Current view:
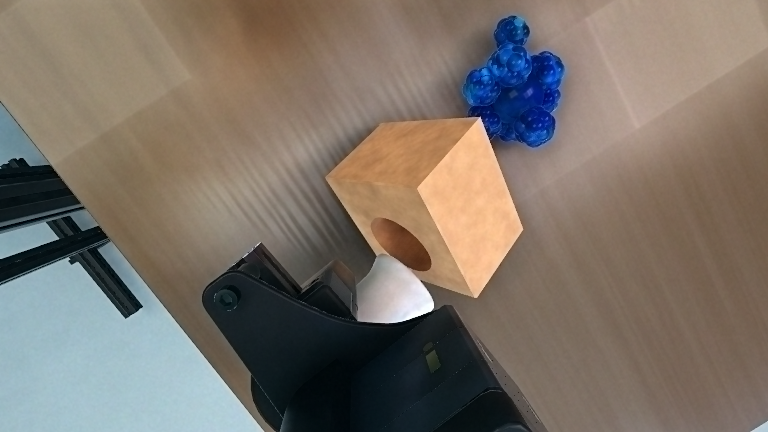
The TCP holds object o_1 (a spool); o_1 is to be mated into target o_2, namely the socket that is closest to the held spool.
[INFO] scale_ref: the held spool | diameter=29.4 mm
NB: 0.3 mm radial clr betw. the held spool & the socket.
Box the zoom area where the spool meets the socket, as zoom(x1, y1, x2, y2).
zoom(320, 150, 530, 360)
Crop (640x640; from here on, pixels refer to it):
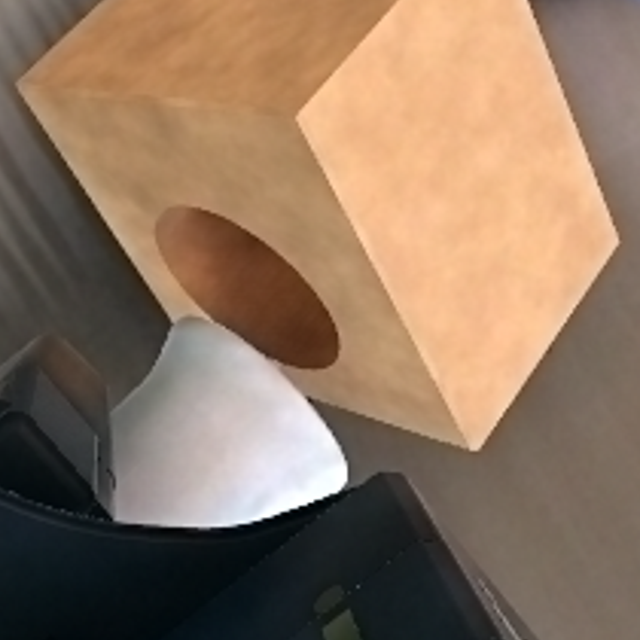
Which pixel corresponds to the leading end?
(260, 400)
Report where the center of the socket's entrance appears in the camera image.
(244, 290)
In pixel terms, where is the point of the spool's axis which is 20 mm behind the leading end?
(149, 512)
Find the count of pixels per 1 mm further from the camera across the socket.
3.1
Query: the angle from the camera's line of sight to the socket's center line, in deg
66°
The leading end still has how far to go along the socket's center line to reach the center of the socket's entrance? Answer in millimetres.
10 mm
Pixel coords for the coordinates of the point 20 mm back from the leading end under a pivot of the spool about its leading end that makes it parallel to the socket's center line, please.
(163, 522)
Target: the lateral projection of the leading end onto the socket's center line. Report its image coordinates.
(196, 346)
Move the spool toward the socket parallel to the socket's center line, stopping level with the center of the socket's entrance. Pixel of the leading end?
(306, 342)
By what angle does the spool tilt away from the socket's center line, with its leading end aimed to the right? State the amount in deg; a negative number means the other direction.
6
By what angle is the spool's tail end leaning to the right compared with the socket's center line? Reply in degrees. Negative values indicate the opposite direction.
-6
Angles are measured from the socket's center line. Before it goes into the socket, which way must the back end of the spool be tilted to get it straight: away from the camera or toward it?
The back end must be tilted 4° toward the camera.
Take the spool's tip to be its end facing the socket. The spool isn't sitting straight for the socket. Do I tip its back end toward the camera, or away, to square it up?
Toward
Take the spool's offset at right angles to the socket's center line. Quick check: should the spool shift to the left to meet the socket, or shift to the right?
It should shift to the left.
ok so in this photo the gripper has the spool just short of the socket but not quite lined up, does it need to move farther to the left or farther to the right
farther to the left
